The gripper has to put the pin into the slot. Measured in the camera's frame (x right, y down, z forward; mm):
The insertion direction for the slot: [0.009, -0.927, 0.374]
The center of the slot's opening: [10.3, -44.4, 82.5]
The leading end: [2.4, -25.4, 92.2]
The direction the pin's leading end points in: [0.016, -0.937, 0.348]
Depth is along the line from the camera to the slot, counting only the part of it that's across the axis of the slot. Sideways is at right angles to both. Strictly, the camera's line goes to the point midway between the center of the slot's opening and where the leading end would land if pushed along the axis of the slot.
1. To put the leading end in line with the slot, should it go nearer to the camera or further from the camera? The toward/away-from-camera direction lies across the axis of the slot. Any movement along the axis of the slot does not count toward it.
Nearer
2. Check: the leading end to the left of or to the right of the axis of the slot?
Left
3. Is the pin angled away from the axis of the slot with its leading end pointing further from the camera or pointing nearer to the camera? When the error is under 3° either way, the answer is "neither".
neither
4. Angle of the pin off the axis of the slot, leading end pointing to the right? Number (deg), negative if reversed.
1
